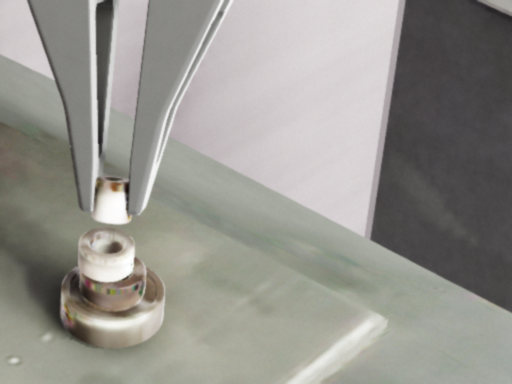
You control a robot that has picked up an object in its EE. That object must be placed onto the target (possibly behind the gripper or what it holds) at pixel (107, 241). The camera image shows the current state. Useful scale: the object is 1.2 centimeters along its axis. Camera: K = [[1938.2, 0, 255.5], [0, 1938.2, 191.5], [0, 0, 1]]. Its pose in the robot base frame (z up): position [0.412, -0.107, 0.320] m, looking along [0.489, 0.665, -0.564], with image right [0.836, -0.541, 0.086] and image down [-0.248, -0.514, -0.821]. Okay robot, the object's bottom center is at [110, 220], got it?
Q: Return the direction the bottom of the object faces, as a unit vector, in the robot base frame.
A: [-0.26, -0.34, -0.91]
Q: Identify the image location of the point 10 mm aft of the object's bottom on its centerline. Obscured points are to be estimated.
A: [114, 186]
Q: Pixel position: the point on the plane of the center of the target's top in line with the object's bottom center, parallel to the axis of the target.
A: [110, 232]
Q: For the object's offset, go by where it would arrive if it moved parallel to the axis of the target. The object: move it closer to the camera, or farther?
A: Closer
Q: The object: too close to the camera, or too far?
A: Too far
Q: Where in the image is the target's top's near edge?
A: [106, 258]
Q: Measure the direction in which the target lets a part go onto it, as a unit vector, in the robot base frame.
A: [0.00, 0.00, -1.00]
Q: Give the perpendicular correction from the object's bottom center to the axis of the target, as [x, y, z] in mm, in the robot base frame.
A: [-3.1, -3.6, 0.0]
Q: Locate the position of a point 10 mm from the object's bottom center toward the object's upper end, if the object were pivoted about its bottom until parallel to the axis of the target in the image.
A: [112, 192]
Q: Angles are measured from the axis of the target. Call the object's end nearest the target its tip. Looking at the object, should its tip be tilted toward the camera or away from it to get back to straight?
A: away
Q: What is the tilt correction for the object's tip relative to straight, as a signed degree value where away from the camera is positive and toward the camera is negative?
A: +25°
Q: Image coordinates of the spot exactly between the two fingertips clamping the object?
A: [112, 211]
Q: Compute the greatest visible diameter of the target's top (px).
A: 56 px
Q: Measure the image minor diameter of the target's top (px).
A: 33 px
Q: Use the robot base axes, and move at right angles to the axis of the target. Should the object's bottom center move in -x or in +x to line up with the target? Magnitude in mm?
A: -x, 3.1 mm
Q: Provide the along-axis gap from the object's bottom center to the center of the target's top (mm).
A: 4.0 mm
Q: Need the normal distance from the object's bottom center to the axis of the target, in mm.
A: 4.7 mm
